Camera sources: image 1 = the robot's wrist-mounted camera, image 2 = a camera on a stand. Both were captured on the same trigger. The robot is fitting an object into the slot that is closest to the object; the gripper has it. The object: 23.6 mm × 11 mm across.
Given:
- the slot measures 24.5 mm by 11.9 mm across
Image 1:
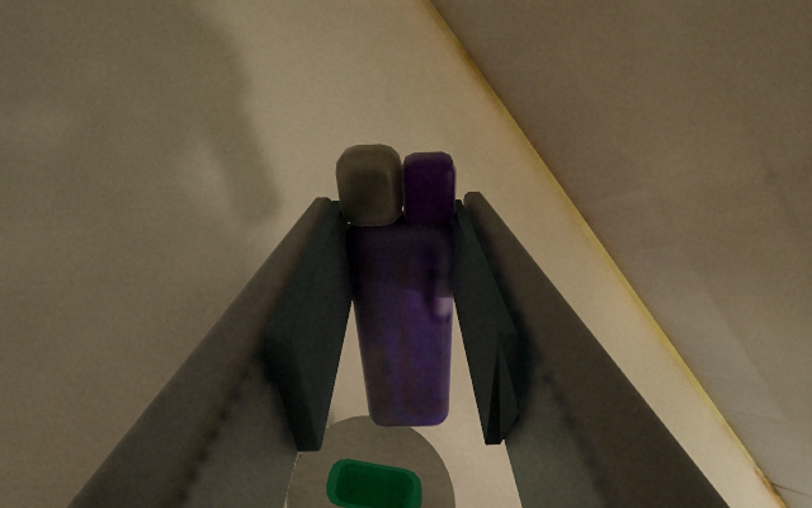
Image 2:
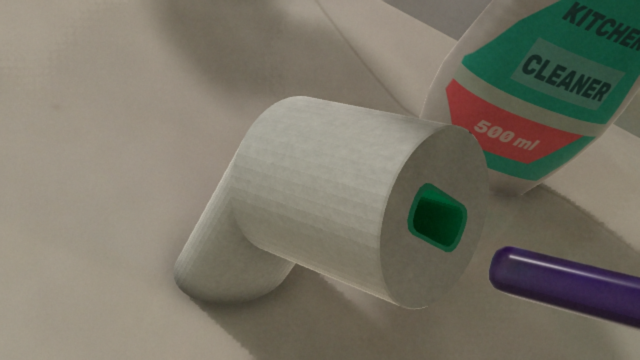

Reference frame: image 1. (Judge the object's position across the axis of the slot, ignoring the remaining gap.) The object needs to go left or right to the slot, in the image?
Left

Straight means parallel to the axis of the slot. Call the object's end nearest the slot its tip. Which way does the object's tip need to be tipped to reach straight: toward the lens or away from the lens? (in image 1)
Toward the lens, by 8.2°.

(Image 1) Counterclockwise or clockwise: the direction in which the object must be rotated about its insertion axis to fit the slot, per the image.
clockwise

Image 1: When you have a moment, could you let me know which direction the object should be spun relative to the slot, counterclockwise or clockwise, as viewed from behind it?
Clockwise

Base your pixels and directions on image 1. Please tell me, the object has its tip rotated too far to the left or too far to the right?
Too far to the right.

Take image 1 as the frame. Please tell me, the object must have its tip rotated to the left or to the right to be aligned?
To the left.

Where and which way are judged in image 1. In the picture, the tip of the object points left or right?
right

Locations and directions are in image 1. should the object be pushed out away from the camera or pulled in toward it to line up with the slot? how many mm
pulled in toward the camera, 9.1 mm
